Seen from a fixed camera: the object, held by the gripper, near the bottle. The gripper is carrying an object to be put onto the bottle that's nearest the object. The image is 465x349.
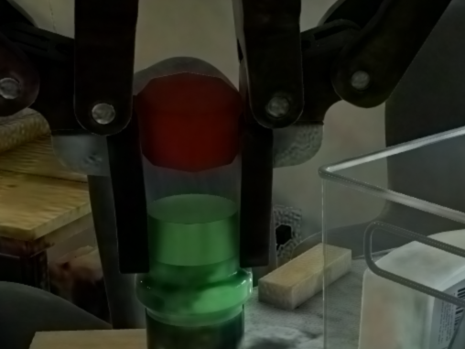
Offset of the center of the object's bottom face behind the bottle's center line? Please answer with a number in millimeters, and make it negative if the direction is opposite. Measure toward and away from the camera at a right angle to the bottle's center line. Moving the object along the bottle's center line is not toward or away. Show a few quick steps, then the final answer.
Lower end at (189, 145), bottle at (192, 207)
Gap along the axis ≈ 15.5 mm
Pushed straight on, it lands at (192, 208)
Its miss has a component of 0.3 px toward the viewer
Scale that way ≈ 1.37 px/mm
Offset = 0.3 / 1.37 = 0.2 mm
Answer: -0.2
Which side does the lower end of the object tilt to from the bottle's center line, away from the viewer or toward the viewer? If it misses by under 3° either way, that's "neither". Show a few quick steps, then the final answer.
If it were straight, the object would be seen about 74° from end-on
It's seen about 61° from end-on
Its tail end leans 74 - 61 = 13° toward the viewer, so its lower end points away from the viewer
Answer: Away
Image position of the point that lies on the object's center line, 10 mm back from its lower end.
(189, 106)
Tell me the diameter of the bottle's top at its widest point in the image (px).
93 px
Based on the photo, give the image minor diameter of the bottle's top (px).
30 px
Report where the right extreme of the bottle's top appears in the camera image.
(238, 206)
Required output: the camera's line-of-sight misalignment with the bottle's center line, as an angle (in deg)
71°
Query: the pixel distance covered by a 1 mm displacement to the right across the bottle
4.2
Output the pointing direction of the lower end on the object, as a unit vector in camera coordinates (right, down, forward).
[-0.07, 0.82, 0.57]
